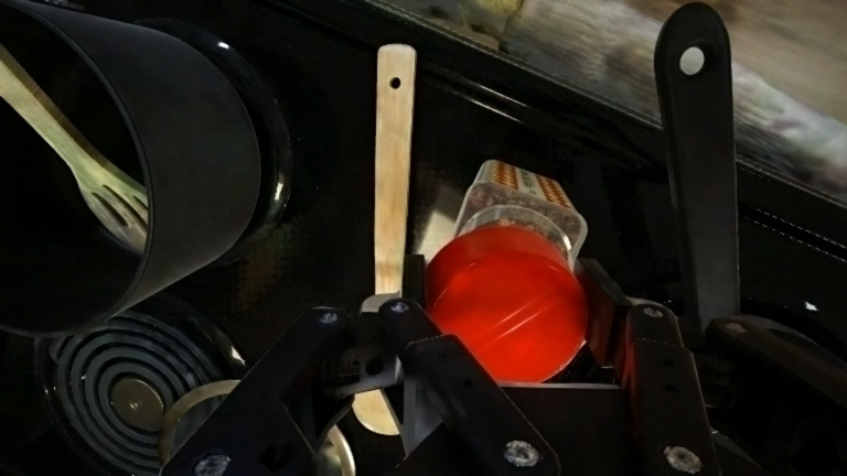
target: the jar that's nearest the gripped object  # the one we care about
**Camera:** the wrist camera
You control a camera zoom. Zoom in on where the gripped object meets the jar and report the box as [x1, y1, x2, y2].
[350, 150, 590, 390]
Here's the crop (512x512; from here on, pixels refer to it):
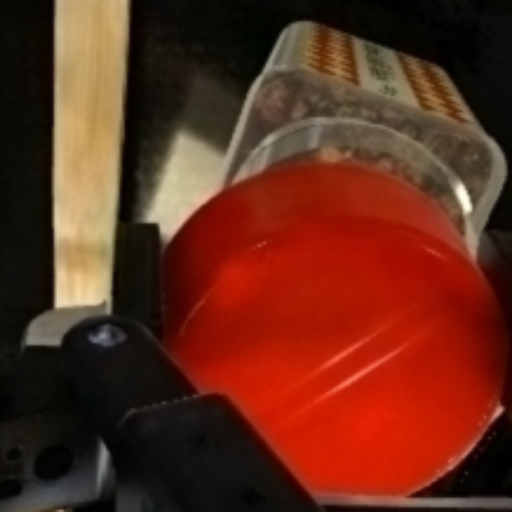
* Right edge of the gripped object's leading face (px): (473, 301)
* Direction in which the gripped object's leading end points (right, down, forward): [-0.02, -0.40, 0.92]
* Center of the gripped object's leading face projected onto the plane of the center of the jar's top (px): (312, 282)
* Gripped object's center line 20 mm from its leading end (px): (330, 376)
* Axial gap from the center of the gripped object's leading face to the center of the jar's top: 13.9 mm
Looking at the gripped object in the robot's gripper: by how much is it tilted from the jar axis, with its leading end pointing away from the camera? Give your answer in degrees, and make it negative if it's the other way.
-8
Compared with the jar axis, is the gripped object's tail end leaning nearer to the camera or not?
No
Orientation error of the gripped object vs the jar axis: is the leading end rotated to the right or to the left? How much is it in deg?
Left, 10°
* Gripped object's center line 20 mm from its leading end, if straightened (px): (308, 361)
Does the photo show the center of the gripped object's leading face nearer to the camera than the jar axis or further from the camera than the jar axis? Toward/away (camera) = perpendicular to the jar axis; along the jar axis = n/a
Further
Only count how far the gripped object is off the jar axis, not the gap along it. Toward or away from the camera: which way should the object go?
Toward the camera
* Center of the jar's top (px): (341, 277)
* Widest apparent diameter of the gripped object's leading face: 328 px
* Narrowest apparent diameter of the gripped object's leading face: 277 px
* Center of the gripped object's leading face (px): (310, 311)
